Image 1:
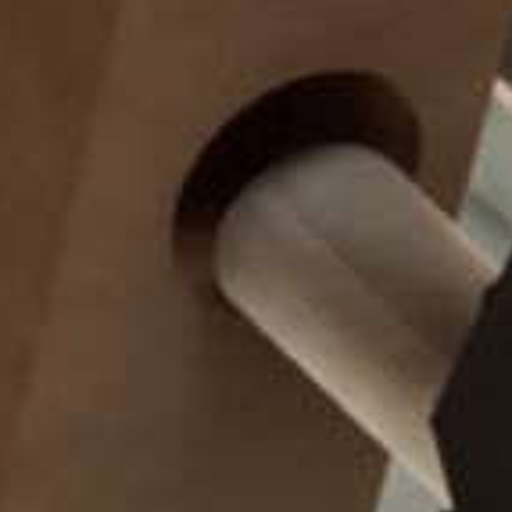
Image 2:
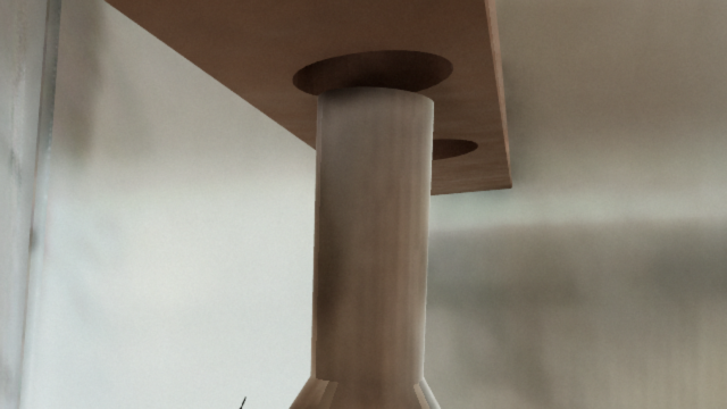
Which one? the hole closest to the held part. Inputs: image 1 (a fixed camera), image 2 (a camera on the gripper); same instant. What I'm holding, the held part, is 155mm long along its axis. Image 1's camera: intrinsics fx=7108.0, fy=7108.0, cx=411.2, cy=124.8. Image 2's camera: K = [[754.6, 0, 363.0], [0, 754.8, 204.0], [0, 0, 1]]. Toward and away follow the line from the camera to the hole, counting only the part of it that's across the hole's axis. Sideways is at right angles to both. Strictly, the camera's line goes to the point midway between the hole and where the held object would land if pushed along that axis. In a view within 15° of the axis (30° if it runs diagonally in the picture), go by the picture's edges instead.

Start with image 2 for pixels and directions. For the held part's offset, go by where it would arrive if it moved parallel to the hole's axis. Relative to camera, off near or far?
Far
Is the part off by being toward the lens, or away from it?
Away from the lens, 1.8 mm.
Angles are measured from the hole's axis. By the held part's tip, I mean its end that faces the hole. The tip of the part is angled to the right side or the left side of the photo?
It is angled to the right side.
